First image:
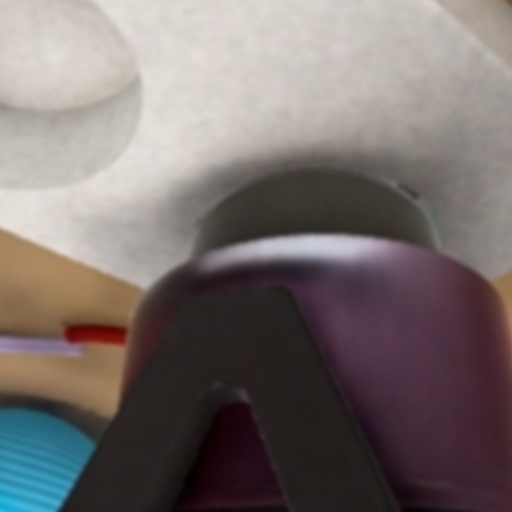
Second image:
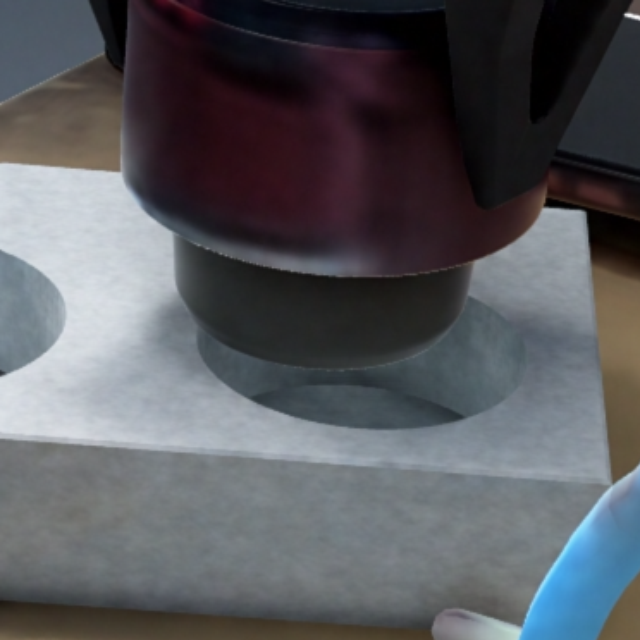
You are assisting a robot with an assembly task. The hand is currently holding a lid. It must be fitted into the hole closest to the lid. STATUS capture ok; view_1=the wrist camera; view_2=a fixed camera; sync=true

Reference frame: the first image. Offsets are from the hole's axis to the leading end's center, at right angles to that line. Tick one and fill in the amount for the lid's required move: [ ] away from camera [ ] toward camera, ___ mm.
Away from camera, 10.2 mm

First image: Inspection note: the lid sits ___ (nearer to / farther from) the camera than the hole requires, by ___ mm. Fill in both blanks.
Nearer to, 10.2 mm
